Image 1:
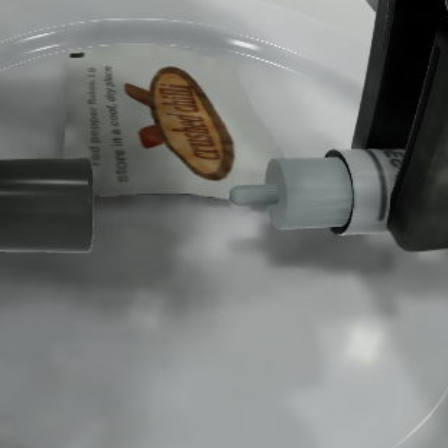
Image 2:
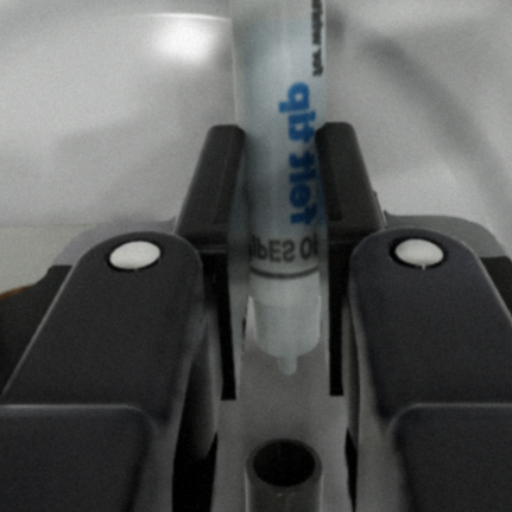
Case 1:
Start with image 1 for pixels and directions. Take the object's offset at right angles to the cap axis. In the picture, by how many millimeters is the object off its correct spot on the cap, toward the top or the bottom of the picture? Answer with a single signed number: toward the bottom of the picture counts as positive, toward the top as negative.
-2 mm
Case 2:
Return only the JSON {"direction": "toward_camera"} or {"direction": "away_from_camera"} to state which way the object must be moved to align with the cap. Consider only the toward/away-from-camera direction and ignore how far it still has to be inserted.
{"direction": "away_from_camera"}
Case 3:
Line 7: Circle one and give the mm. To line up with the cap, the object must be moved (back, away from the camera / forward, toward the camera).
Back, away from the camera, 3 mm
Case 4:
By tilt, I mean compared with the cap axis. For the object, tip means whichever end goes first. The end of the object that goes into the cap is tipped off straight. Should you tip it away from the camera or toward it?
toward
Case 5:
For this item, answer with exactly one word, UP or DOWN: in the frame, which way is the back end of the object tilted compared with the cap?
UP
